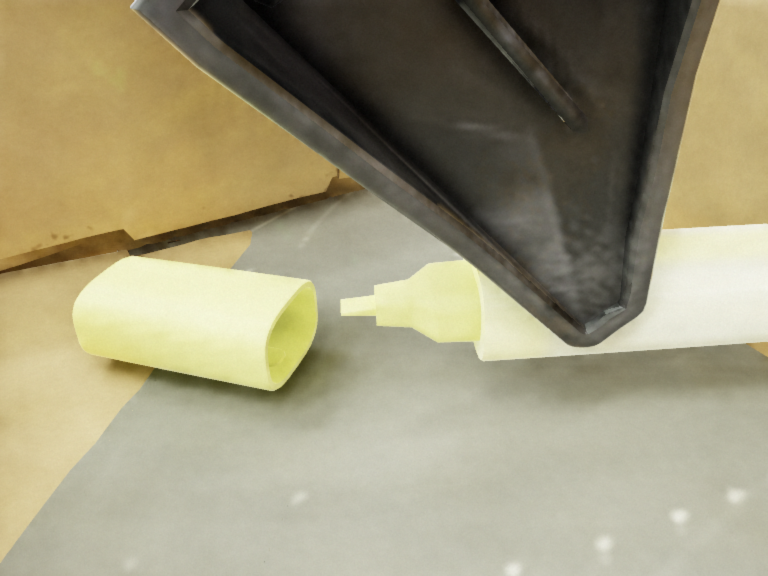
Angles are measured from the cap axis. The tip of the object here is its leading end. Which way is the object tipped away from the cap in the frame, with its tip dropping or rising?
dropping
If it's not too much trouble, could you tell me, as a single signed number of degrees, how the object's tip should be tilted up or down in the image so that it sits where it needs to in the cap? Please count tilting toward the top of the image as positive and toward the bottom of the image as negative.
+13°
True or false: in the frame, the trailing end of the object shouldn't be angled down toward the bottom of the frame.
False
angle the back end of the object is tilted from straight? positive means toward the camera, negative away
-17°
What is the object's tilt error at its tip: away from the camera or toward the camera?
The tip is off by 17° toward the camera.
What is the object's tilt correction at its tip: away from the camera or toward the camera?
The tip needs 17° away from the camera.
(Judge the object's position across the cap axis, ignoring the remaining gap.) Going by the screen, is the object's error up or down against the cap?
The error is up on the screen.
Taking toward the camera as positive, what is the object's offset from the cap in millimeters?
9.1 mm
